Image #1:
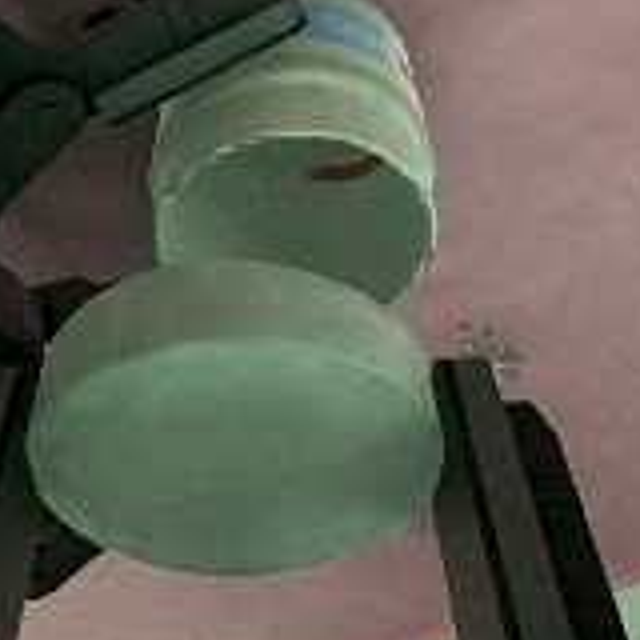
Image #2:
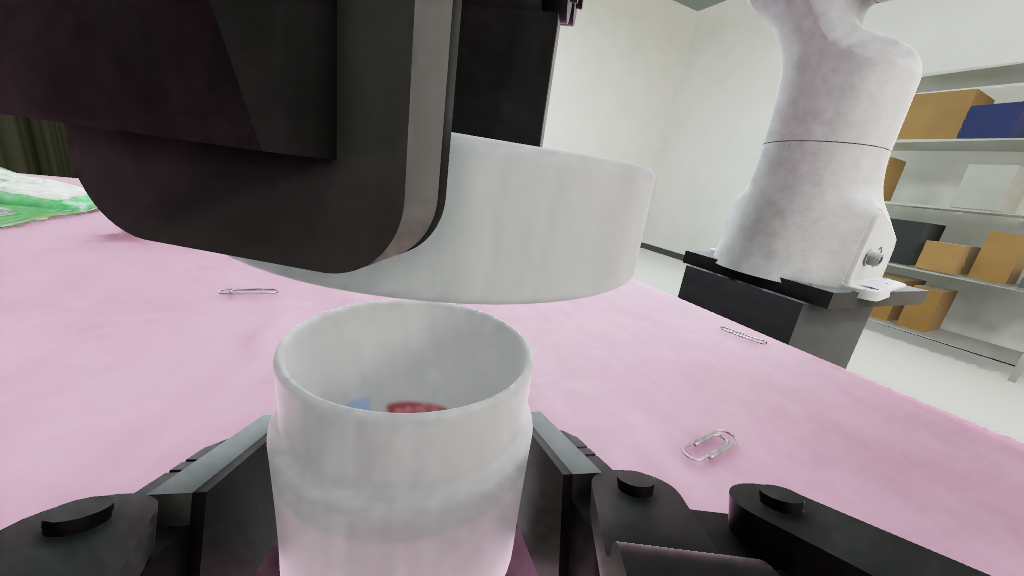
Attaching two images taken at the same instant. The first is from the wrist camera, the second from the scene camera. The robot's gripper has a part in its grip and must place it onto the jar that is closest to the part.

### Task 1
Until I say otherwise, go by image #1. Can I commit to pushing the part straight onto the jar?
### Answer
No. Move the part 9 mm right and 7 mm closer to the camera. Then guide it straight on.
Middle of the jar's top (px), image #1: (292, 243)
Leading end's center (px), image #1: (236, 387)
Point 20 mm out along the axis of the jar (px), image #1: (296, 345)
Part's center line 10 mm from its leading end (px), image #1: (234, 452)
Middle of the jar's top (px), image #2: (413, 340)
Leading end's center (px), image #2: (442, 240)
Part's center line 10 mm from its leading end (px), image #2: (449, 170)
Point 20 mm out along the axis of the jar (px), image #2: (419, 235)
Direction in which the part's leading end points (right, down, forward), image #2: [-0.14, 0.95, 0.28]
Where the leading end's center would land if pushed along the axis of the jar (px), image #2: (433, 369)
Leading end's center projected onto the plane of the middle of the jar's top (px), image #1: (240, 275)
